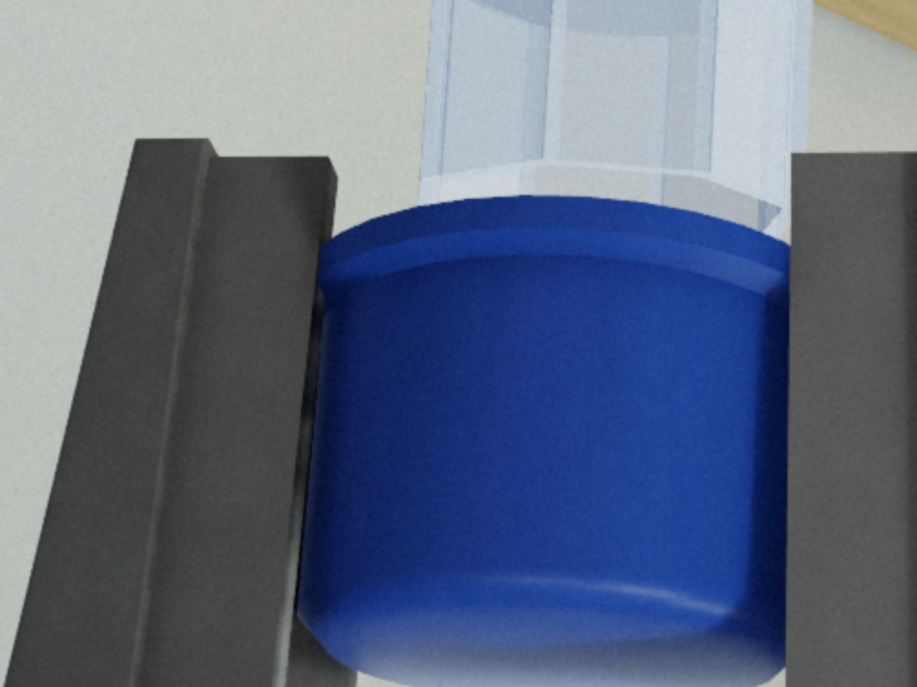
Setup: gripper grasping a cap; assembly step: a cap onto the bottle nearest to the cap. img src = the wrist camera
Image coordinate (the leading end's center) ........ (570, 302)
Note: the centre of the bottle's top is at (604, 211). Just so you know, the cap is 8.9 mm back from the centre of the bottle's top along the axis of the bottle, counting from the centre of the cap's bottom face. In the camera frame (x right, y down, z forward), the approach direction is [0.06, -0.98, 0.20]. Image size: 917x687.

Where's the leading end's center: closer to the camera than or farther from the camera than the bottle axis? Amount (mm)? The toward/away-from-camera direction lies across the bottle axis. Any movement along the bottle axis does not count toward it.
11.9 mm closer
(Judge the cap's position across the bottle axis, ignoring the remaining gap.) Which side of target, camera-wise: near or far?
Near.
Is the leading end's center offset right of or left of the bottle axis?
left
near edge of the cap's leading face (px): (574, 195)
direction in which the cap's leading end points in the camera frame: [0.04, -0.93, 0.36]
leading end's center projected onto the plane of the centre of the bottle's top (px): (579, 166)
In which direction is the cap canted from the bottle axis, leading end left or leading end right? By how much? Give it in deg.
0.7° left
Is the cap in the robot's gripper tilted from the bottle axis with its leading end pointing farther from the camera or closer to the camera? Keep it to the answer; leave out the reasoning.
farther
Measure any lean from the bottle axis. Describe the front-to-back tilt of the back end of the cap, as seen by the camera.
Leaning toward the camera
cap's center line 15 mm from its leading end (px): (559, 531)
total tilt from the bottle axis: 9.6°
